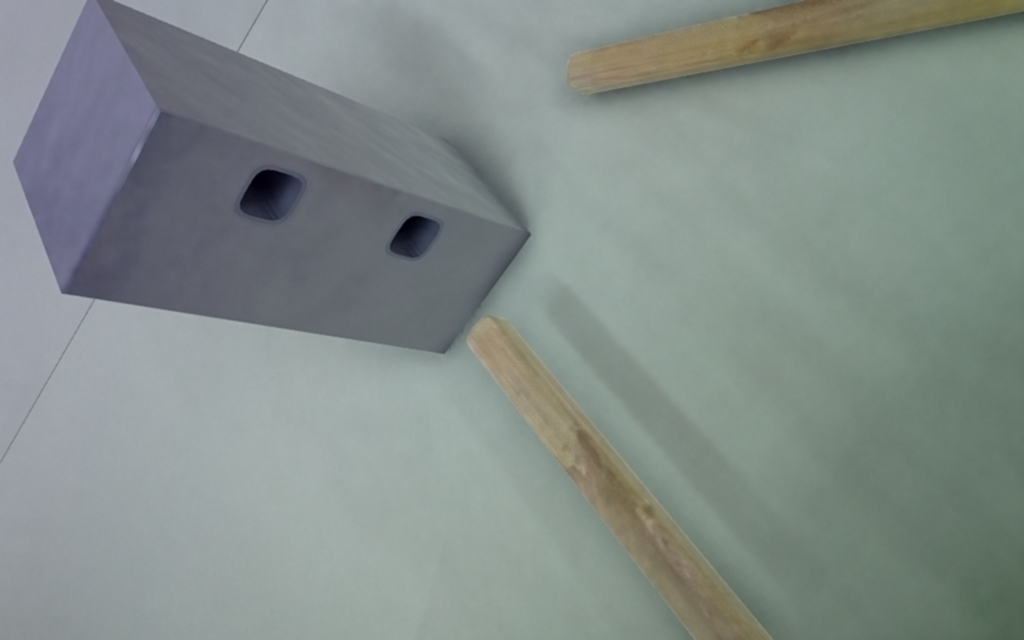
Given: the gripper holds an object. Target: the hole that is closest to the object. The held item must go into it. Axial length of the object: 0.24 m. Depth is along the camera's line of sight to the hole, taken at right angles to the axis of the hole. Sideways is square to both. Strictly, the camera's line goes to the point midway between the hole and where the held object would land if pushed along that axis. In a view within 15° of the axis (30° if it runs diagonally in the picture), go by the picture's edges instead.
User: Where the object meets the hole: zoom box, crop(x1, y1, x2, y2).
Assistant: crop(310, 200, 630, 520)
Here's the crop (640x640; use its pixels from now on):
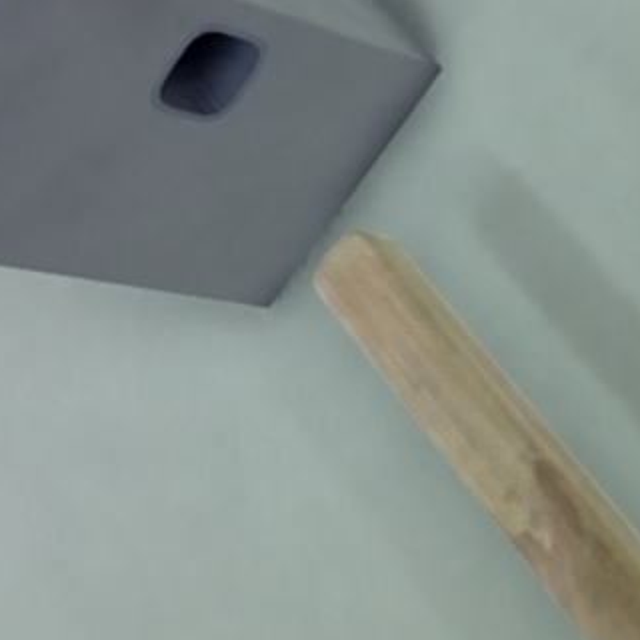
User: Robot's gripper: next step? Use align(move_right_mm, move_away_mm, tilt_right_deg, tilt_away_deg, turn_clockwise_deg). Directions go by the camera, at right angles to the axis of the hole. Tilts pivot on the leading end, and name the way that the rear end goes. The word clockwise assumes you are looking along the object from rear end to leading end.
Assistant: align(0.1, -4.8, -1, 0, 0)
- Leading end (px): x=347, y=254
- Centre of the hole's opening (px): x=210, y=74
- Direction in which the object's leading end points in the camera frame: [-0.53, -0.64, 0.56]
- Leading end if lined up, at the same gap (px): x=329, y=229
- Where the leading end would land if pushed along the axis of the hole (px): x=229, y=100
